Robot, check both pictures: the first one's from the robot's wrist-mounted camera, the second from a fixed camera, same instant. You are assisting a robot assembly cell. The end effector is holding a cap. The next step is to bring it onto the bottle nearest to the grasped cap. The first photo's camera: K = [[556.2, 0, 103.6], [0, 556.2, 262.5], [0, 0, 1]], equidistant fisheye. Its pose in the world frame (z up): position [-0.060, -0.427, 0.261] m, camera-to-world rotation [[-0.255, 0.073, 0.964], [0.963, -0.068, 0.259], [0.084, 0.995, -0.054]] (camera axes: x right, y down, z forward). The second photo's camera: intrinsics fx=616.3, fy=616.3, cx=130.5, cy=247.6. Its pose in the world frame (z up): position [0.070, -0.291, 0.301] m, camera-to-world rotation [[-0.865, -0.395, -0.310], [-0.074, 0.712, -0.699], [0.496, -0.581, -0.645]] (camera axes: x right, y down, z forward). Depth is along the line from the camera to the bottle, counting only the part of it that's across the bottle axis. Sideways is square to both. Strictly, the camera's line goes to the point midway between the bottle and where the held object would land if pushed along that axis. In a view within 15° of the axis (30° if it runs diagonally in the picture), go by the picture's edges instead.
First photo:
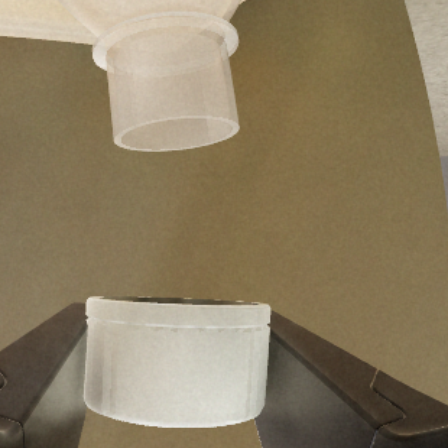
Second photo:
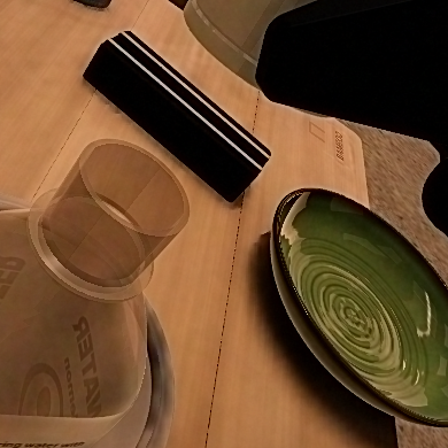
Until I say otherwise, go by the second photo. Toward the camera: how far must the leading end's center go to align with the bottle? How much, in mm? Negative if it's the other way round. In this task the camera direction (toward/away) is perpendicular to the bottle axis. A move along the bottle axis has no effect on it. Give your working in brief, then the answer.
The second photo: leading end at (263, 60), bottle at (136, 185)
The first photo: leading end at (178, 300), bottle at (176, 135)
Let g be the gap along the axis, d the offset away from the second photo's camera, and s the offset to the right in the second photo
s ≈ 3.9 mm
In the second photo it looks 30.3 mm out along the axis: 0.82 g + 0.58 d - 0.01 s = 30.3
In the first photo it looks 28.5 mm out along the axis: 0.96 g - 0.19 d - 0.19 s = 28.5
Solving: g = 31.9 mm, d = 7.2 mm
So: +7.2

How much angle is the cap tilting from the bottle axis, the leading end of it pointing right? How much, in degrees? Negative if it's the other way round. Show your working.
Leading end at (263, 60)
10 mm back along its center line: (299, 7)
If it were straight, that would be at (303, 11)
The difference has a component of 5.9 px left
At about 6.18 px/mm, that's 5.9 / 6.18 = 1.0 mm
Its back end leans asin(1.0 / 10) = 6° that way, so its leading end points right
So: +6

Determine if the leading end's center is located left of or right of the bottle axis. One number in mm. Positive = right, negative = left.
+3.9

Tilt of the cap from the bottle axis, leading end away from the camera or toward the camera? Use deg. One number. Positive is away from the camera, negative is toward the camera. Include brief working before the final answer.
If it were straight, the cap would be seen about 70° from end-on
It's seen about 75° from end-on
Its back end leans 75 - 70 = 5° away from the camera, so its leading end points toward the camera
So: -5
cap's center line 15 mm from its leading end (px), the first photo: (174, 384)
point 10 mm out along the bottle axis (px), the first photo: (182, 185)
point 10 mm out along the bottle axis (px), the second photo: (163, 150)
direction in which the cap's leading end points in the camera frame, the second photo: [-0.45, 0.68, 0.58]
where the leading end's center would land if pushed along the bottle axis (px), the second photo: (165, 180)
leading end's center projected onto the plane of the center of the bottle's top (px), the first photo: (161, 125)

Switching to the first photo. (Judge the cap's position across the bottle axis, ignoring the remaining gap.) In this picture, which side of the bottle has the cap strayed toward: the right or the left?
It has strayed toward the left.

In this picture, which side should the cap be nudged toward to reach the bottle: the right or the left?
It should be nudged toward the right.
